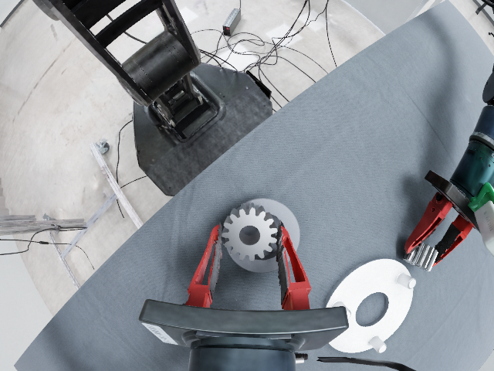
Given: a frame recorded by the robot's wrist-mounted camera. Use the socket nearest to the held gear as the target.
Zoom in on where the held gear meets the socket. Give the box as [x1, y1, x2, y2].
[190, 180, 310, 300]
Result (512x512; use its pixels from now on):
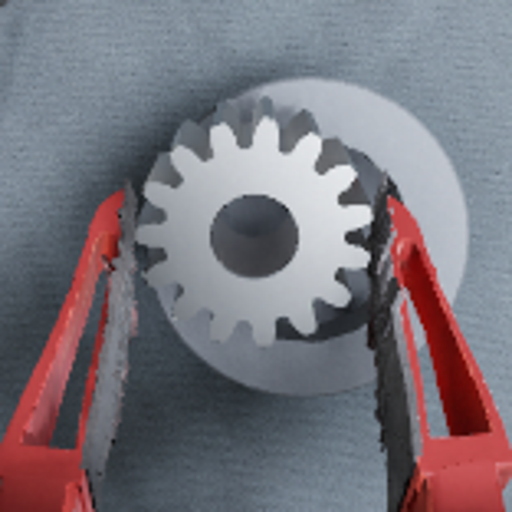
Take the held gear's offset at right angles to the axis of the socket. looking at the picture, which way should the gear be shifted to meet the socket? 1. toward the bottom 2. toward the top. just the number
1
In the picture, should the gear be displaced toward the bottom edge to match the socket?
Yes
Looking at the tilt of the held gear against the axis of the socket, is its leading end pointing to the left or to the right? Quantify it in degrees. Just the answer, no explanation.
1 degree left
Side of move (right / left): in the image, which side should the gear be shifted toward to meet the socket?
Right
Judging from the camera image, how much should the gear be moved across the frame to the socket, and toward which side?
11.4 mm toward the right
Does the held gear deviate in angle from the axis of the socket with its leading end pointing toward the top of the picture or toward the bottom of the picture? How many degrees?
8 degrees up
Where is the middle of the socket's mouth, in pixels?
[308, 242]
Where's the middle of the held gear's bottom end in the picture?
[254, 200]
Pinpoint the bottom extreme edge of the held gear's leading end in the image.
[253, 299]
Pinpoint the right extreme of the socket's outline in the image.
[411, 240]
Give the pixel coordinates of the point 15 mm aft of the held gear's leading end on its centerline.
[254, 220]
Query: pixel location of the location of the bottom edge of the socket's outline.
[307, 342]
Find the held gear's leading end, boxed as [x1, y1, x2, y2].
[149, 97, 357, 299]
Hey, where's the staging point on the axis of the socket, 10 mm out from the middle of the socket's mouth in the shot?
[311, 250]
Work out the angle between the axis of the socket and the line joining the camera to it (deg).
10
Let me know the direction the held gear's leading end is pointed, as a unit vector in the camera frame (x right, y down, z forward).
[0.01, -0.06, 1.00]
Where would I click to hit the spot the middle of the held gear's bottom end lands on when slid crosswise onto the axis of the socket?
[310, 247]
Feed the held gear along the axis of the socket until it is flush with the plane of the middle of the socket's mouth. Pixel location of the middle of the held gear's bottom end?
[254, 196]
